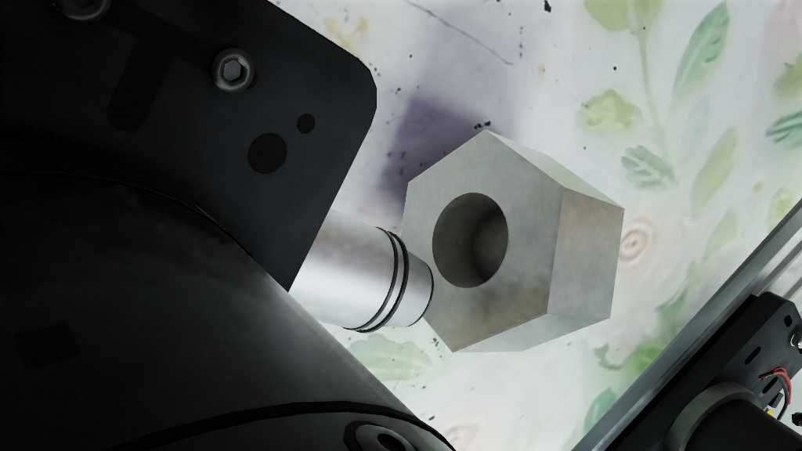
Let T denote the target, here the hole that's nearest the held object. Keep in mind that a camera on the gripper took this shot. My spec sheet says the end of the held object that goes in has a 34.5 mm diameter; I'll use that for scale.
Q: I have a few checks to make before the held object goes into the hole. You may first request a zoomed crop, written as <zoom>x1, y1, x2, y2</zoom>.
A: <zoom>250, 91, 610, 451</zoom>
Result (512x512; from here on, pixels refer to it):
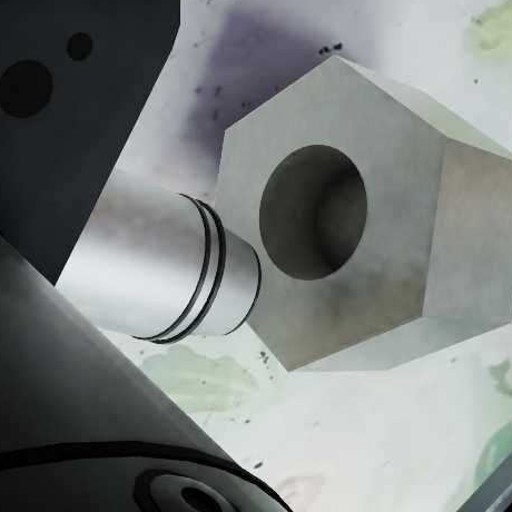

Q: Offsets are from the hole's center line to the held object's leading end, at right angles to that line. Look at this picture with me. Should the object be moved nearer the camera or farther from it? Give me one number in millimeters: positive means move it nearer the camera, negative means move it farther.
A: +5.7 mm

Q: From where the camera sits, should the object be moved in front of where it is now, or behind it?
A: in front

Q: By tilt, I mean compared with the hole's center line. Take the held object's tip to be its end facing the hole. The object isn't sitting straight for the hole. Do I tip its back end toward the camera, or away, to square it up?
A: Toward

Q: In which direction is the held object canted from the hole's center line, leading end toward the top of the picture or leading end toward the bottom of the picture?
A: Down

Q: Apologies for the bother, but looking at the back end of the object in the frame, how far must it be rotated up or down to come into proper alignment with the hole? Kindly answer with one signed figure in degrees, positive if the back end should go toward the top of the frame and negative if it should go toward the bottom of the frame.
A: -10°
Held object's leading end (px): x=227, y=287
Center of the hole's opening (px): x=310, y=211
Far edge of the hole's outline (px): x=259, y=207
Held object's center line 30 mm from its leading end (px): x=128, y=255
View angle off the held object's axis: 51 degrees
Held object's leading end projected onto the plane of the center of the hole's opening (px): x=282, y=291
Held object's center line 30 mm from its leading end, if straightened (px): x=133, y=279
